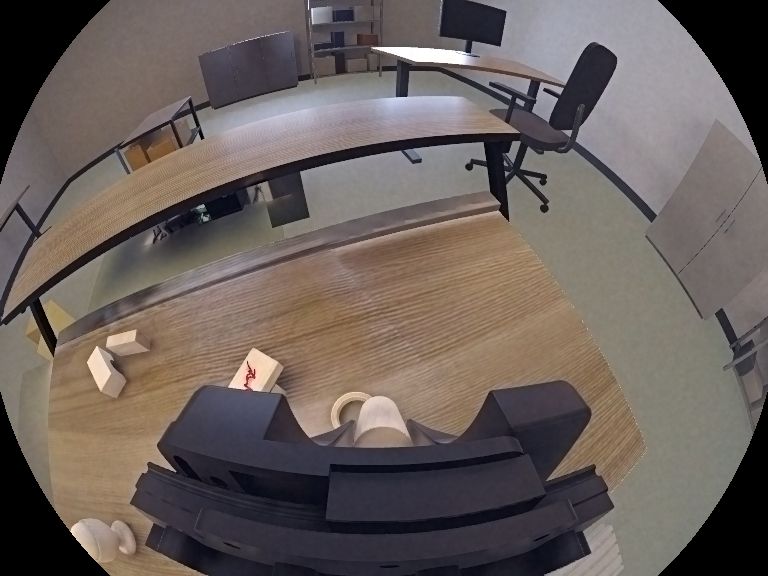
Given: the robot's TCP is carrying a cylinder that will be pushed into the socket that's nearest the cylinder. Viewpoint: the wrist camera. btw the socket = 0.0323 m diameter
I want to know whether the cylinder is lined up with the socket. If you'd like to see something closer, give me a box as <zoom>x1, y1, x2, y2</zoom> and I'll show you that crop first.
<zoom>320, 340, 450, 470</zoom>
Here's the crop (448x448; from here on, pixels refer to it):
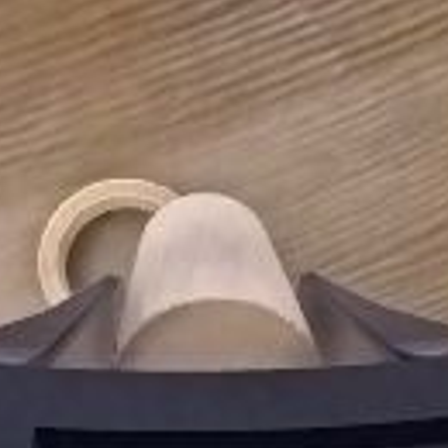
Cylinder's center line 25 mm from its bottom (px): (206, 283)
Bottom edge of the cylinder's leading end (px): (204, 317)
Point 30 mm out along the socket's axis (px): (113, 243)
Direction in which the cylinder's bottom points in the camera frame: [-0.03, 0.24, 0.97]
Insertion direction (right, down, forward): [-0.02, 0.56, 0.83]

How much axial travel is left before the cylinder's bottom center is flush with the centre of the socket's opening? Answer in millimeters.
Hard to tell from nearly end-on: probably 4 to 29 mm. A side view would settle it.
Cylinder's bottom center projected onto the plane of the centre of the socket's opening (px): (204, 263)
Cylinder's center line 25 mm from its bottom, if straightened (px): (205, 241)

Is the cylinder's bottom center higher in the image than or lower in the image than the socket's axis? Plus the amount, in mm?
0.4 mm lower

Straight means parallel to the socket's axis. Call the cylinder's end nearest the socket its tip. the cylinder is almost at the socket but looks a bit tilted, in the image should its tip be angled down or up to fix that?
its tip should be angled down.

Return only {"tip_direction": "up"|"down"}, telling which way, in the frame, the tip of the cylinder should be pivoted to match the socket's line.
{"tip_direction": "down"}

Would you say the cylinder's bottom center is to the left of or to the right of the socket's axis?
Right

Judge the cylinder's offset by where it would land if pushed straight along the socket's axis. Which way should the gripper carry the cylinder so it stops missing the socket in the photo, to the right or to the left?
It should carry it to the left.
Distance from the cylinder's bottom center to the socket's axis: 19.3 mm
